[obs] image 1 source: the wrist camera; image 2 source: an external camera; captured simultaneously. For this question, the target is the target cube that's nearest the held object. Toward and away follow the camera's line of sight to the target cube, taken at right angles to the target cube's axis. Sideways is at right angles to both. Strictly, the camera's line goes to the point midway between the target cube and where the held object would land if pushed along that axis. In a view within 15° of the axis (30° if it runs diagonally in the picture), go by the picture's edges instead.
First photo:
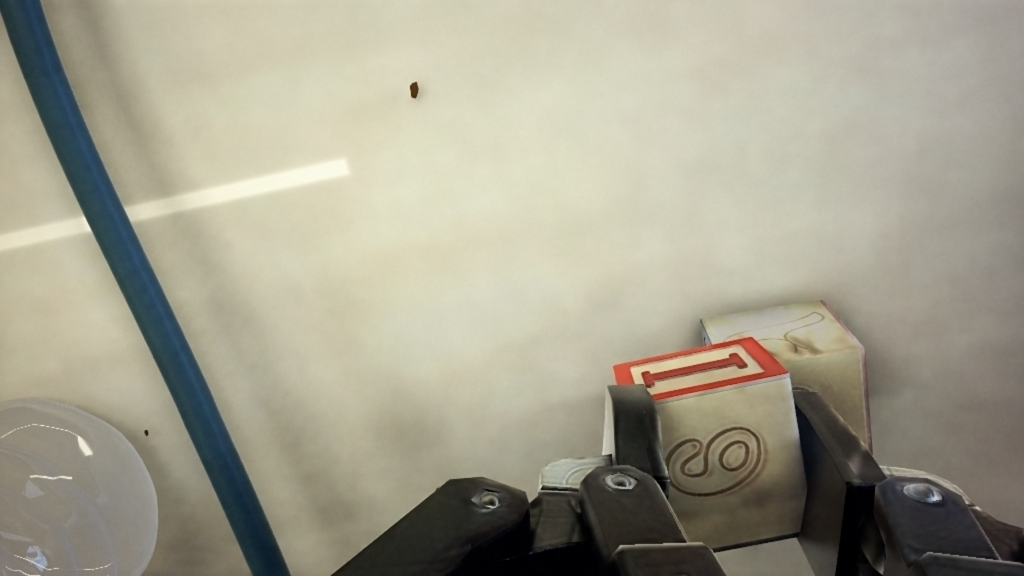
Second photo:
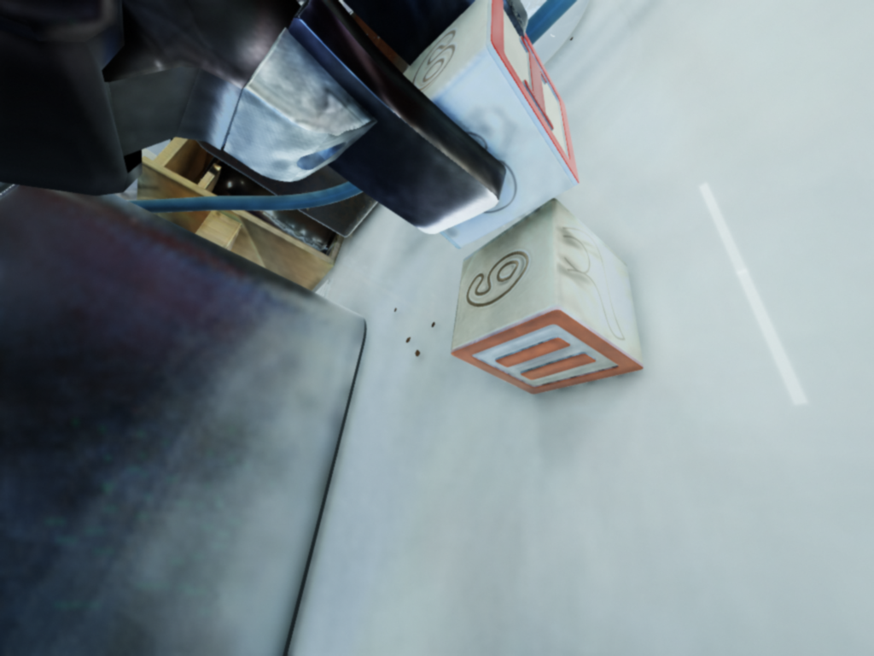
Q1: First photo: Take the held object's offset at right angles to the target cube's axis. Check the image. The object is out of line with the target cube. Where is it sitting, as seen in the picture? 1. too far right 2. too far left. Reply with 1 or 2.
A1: 2
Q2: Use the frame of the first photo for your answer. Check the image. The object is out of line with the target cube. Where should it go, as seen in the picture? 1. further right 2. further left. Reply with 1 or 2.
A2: 1
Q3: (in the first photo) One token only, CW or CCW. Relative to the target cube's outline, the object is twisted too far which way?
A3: CCW
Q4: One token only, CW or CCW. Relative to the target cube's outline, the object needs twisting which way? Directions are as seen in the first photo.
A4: CW
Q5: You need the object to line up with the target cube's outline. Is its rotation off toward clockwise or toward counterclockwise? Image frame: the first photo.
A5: It's off toward counterclockwise.
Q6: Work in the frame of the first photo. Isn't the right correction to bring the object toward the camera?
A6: No
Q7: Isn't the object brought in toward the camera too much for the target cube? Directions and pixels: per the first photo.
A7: Yes
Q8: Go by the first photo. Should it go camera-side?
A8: No.
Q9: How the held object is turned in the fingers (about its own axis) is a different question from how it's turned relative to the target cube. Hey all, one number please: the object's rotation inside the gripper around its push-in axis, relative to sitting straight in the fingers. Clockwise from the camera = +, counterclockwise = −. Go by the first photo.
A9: -13°
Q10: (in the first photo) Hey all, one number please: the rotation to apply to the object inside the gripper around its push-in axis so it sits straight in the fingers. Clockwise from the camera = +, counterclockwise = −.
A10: 13°
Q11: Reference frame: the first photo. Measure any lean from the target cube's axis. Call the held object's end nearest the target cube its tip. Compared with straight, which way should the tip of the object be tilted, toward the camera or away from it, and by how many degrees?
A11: Toward the camera, 8°
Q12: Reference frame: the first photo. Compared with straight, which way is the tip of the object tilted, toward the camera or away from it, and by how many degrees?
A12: Away from the camera, 8°
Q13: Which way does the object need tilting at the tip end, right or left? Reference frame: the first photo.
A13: Right
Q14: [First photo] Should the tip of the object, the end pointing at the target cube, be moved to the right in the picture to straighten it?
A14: Yes
